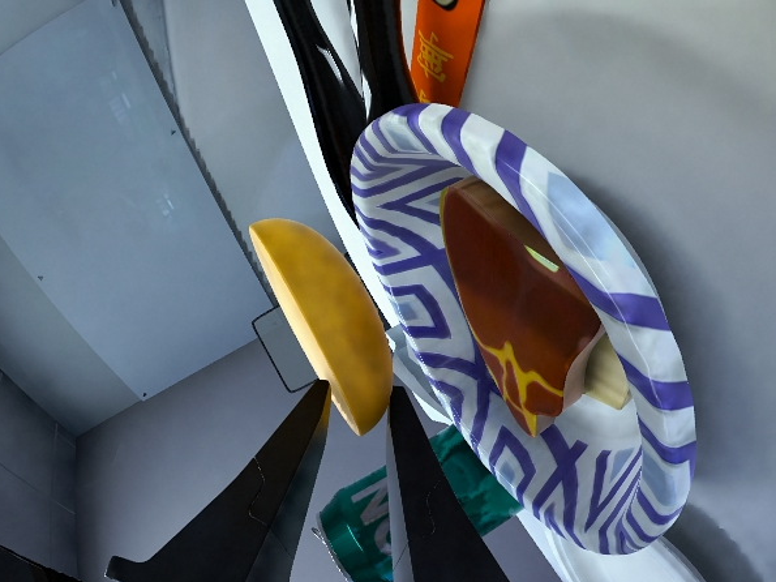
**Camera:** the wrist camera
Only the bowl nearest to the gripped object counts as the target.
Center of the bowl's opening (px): (476, 359)
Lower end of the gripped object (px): (364, 301)
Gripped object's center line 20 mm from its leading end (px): (307, 331)
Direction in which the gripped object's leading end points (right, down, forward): [0.86, -0.46, 0.21]
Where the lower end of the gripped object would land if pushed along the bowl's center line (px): (417, 272)
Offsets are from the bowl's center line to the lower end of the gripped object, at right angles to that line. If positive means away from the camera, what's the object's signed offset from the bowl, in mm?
+7.9 mm
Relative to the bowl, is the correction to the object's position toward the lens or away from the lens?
Toward the lens
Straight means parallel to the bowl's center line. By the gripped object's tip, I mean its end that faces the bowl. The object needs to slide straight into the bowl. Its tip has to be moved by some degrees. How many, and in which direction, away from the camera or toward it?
4 degrees, toward the camera.
